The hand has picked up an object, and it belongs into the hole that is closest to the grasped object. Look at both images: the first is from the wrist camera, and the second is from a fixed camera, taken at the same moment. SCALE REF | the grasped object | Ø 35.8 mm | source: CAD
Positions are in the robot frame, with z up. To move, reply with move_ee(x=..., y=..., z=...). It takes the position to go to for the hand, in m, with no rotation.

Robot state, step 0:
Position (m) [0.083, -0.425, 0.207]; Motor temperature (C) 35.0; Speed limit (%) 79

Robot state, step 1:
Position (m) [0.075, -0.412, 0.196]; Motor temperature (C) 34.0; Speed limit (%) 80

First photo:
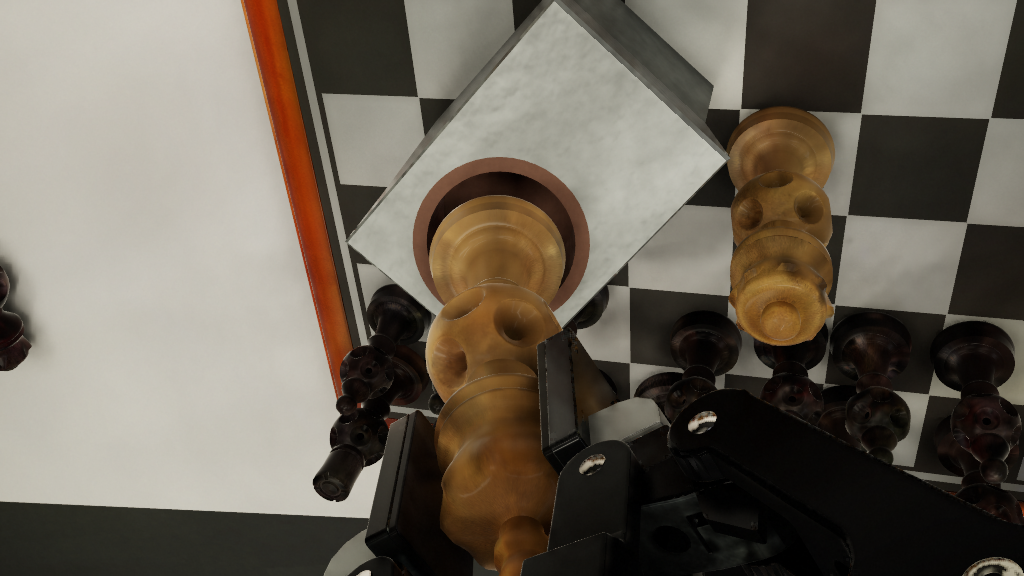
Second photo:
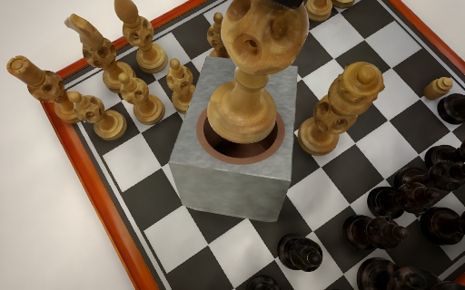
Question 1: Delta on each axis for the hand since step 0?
[-0.008, 0.013, -0.011]

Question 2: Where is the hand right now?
[0.075, -0.412, 0.196]
